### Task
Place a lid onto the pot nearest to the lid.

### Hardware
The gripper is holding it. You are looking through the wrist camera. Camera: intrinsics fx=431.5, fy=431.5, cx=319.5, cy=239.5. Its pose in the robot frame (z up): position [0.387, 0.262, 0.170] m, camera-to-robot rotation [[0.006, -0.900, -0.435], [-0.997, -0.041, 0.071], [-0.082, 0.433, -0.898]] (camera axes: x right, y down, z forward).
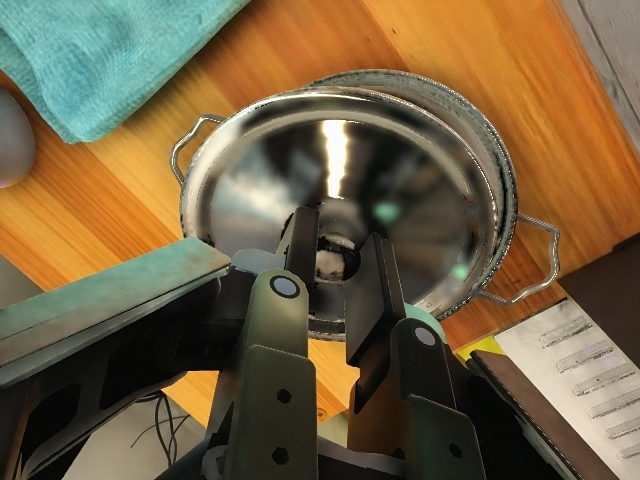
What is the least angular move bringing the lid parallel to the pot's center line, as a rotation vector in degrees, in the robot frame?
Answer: [1, 13, 0]
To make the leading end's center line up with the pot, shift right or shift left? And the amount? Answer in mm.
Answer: right, 11.2 mm
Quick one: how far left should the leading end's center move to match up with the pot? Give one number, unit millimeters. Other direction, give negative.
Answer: -11.2
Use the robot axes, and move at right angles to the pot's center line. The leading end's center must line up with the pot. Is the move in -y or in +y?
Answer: -y
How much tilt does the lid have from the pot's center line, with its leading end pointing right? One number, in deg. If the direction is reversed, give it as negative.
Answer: 1
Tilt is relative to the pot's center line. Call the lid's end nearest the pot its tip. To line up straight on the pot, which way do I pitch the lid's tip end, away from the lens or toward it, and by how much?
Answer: Away from the lens, 13°
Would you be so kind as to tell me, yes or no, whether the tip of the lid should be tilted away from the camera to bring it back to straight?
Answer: Yes
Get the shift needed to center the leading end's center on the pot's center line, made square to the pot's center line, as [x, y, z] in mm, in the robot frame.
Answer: [0.2, -11.2, 0.0]
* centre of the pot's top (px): [368, 223]
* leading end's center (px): [334, 237]
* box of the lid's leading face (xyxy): [204, 110, 471, 323]
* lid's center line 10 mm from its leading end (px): [332, 257]
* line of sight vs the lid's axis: 39°
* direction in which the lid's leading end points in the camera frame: [0.10, -0.63, 0.77]
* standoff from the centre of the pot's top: 11.4 mm
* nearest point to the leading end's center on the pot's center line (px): [369, 237]
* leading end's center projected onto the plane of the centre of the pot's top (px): [336, 223]
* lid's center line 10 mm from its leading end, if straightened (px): [332, 251]
